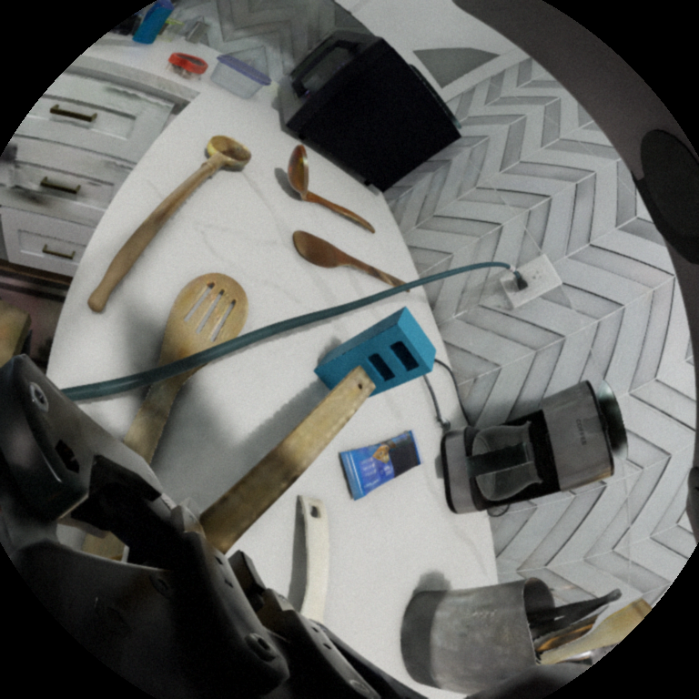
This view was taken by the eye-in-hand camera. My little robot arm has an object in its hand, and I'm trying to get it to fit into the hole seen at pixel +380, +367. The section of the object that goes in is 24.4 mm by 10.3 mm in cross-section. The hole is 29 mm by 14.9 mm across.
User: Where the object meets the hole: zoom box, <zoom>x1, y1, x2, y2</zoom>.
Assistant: <zoom>310, 310, 430, 430</zoom>
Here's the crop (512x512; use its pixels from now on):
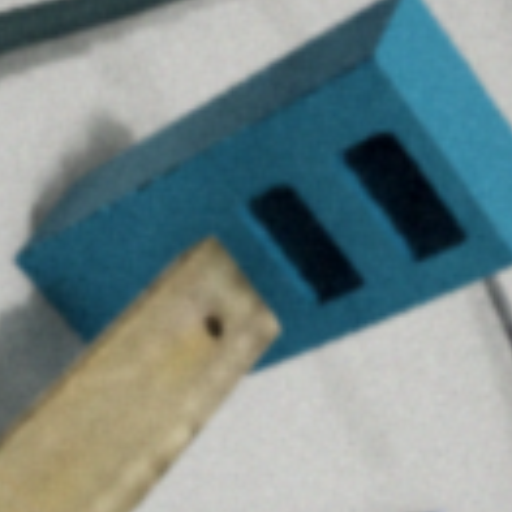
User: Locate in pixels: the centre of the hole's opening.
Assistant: (300, 246)
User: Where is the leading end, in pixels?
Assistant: (234, 288)
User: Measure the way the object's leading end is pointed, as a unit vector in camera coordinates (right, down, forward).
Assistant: [0.46, -0.36, 0.81]
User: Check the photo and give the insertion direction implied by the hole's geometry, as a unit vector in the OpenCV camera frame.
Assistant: [0.36, -0.52, 0.78]
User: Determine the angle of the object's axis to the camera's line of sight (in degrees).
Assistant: 37°
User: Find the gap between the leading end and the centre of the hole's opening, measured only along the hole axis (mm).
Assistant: 15 mm
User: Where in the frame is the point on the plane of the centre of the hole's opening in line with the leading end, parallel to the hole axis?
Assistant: (255, 247)
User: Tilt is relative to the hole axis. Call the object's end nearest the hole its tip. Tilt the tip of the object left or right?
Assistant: Left
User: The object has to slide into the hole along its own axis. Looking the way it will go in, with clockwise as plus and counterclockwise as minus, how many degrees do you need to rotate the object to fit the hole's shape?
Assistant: +5°
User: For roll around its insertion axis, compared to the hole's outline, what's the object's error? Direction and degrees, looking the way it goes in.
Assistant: Counterclockwise 5°
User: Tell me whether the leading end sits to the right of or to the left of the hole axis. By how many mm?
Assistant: Left, 8 mm
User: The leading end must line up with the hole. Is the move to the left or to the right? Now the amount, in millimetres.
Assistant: Right, 8 mm
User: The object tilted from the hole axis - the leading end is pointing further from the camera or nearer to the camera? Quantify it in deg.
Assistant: Further, 6°
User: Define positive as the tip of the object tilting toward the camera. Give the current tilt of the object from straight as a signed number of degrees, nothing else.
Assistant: -6
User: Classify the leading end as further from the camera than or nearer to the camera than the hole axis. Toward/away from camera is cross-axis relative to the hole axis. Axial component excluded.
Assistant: Further
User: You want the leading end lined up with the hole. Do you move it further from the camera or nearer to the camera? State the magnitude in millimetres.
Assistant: Nearer, 6 mm
